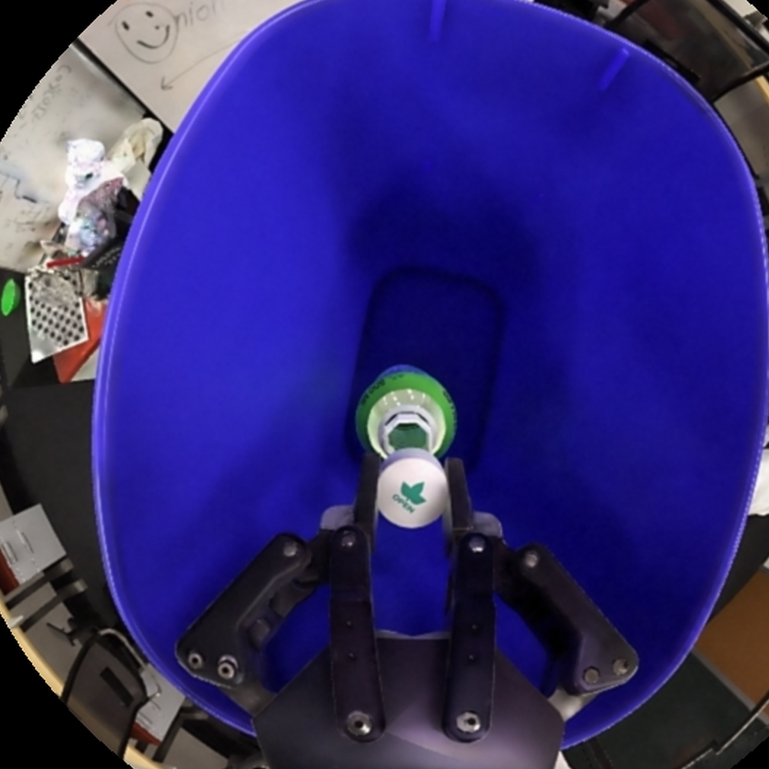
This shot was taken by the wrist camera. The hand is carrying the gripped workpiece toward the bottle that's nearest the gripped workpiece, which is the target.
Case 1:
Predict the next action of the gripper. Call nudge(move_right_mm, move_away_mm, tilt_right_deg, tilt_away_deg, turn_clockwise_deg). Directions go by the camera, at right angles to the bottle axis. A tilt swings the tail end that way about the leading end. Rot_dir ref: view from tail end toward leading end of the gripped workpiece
nudge(0.4, -13.5, 0, 5, 0)
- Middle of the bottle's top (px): (408, 443)
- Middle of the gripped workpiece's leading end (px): (410, 479)
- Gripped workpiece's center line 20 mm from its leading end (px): (412, 493)
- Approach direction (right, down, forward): [-0.09, -0.06, 0.99]
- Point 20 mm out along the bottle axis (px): (409, 455)
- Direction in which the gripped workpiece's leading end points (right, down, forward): [-0.08, 0.02, 1.00]
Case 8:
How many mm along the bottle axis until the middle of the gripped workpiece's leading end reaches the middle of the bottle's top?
Hard to tell when looking along the axis: about 1 to 19 mm. A look from the side would settle it.
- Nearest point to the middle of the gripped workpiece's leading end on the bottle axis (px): (409, 451)
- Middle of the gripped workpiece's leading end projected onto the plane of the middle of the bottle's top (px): (409, 469)
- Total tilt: 5 degrees
